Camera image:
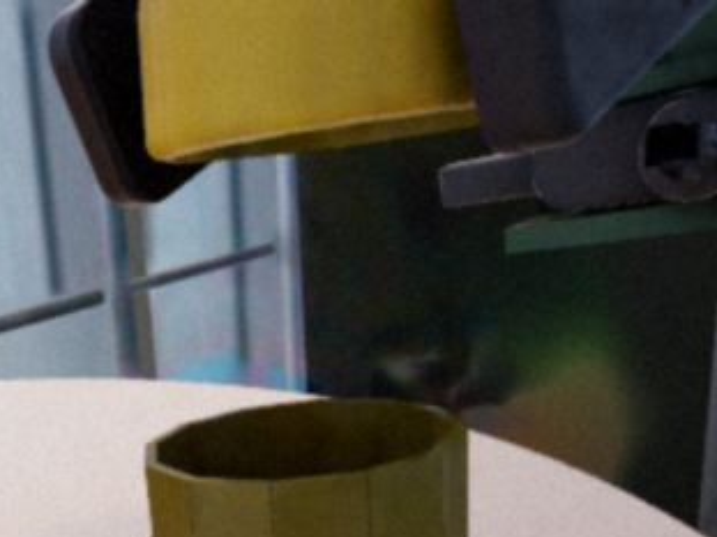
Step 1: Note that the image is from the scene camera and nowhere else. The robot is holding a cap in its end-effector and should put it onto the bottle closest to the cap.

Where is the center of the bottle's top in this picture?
[295, 435]
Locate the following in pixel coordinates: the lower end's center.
[357, 137]
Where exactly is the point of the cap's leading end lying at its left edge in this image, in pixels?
[151, 168]
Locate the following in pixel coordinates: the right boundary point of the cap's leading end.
[594, 101]
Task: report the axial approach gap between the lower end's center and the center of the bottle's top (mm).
31.4 mm
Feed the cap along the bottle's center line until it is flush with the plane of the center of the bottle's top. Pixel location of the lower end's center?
[366, 437]
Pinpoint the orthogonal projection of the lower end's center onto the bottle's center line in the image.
[280, 149]
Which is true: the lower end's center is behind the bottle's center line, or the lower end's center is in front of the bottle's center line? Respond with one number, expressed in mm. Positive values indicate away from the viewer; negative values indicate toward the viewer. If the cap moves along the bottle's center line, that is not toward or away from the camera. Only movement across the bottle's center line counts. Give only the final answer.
-3.3
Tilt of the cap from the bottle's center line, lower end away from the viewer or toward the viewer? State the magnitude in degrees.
Toward, 3.7 deg
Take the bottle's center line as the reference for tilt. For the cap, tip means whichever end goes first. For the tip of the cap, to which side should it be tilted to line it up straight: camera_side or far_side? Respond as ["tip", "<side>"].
["tip", "far_side"]
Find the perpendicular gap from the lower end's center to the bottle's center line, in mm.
8.3 mm
